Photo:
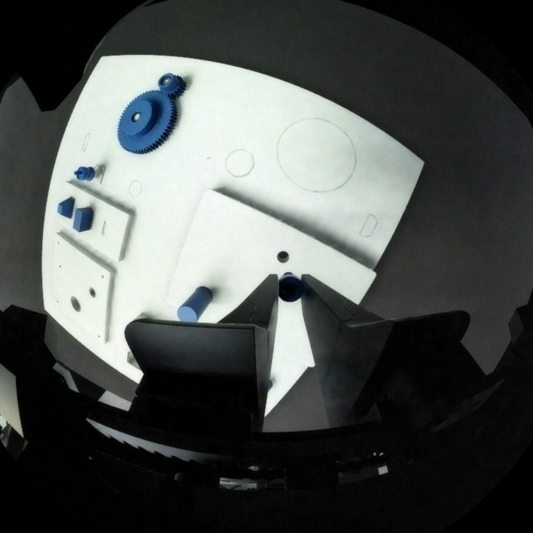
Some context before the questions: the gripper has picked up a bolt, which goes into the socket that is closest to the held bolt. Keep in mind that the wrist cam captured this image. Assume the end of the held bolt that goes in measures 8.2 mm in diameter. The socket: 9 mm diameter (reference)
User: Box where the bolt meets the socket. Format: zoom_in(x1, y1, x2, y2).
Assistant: zoom_in(250, 220, 350, 320)
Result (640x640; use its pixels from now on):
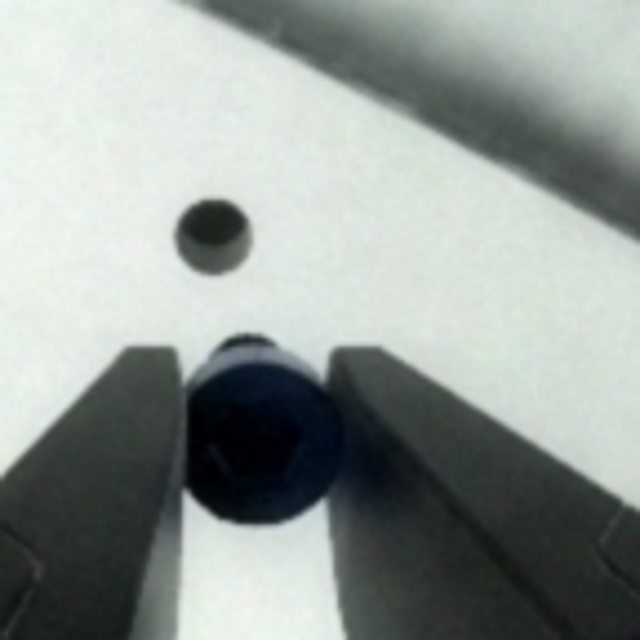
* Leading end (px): [247, 375]
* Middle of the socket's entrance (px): [214, 237]
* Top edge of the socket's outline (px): [215, 199]
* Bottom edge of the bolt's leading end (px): [246, 418]
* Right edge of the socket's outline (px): [253, 237]
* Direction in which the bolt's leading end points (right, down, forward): [0.07, -0.13, 0.99]
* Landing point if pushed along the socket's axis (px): [238, 281]
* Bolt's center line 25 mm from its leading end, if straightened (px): [256, 479]
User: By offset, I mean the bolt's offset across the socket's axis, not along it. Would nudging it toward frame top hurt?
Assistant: No
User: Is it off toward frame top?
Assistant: No
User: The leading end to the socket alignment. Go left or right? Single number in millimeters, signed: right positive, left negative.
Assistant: -2.9
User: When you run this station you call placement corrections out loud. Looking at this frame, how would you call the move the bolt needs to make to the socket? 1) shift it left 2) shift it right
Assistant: 1
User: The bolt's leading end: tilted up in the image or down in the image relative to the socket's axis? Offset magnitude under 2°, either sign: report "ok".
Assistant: Down
